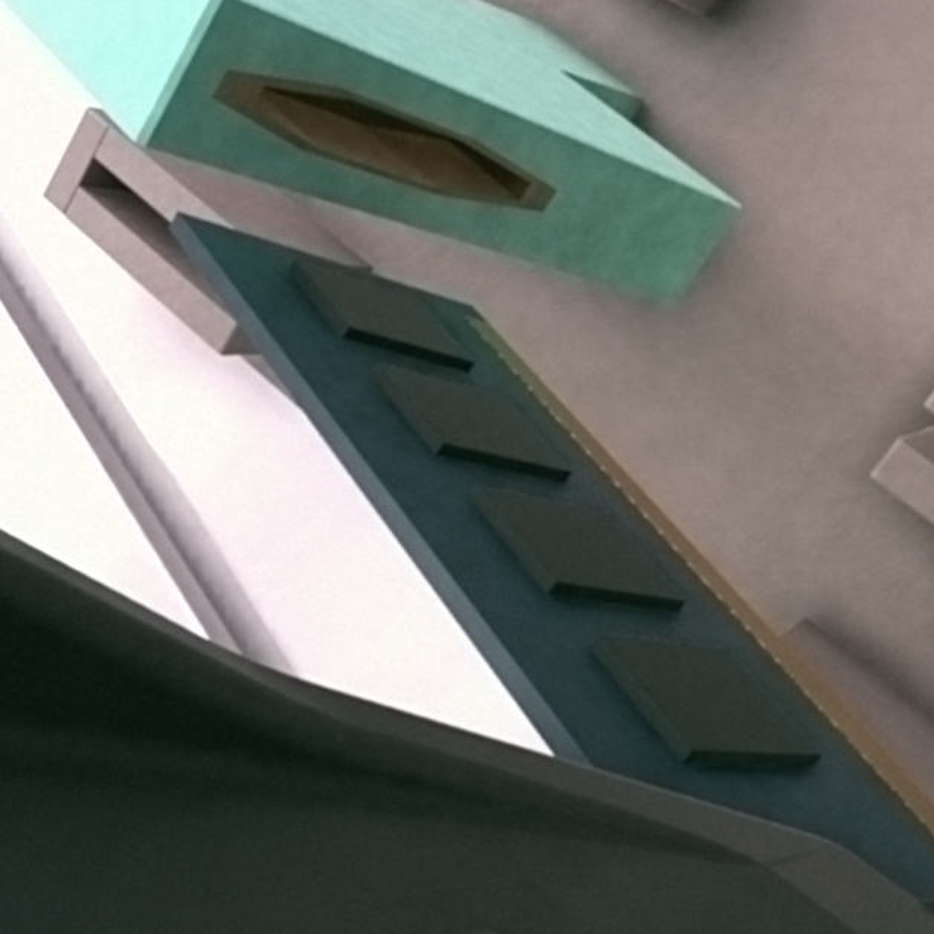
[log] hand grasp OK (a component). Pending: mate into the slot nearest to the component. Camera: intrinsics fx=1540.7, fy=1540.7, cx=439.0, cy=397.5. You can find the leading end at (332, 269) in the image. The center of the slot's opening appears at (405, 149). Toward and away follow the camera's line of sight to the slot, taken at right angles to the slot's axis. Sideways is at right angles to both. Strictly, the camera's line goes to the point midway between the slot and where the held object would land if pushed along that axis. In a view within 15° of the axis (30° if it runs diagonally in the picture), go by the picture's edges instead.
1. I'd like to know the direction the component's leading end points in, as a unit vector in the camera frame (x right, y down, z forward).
[-0.49, -0.58, 0.64]
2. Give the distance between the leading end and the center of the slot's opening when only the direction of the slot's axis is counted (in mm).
2.5 mm
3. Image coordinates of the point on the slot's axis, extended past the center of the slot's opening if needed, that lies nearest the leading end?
(423, 165)
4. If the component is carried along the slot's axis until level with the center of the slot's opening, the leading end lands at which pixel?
(315, 252)
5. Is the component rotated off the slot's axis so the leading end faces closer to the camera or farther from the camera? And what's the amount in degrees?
Farther, 6°
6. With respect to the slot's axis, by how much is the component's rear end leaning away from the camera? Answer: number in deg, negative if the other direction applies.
-6
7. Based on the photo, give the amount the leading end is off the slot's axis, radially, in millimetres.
10.5 mm
